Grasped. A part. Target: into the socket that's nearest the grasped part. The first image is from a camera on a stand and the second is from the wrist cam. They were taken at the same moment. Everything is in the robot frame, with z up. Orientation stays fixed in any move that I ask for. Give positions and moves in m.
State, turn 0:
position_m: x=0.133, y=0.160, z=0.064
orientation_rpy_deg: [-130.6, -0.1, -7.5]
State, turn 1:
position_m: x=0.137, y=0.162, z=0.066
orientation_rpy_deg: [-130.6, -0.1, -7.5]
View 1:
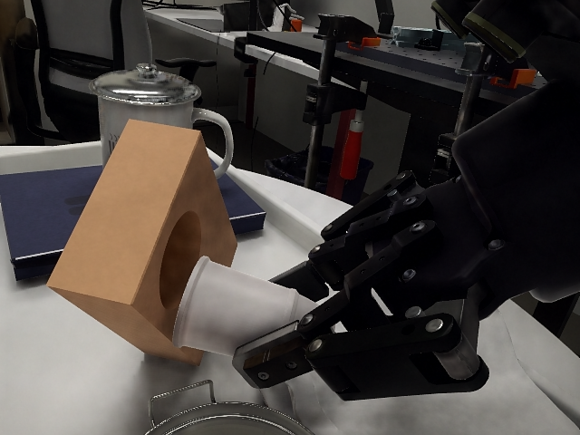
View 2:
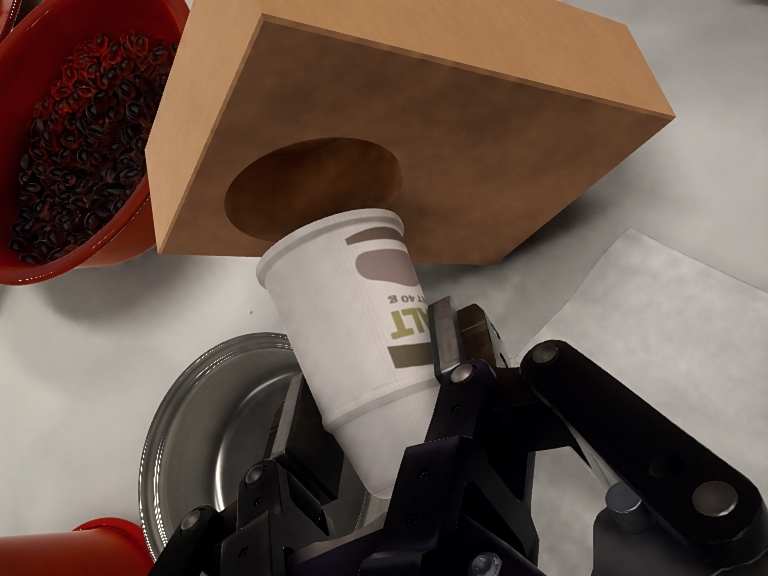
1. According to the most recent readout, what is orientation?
[-130.6, -0.1, -7.5]
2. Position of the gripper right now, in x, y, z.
x=0.137, y=0.162, z=0.066
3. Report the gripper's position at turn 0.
x=0.133, y=0.160, z=0.064
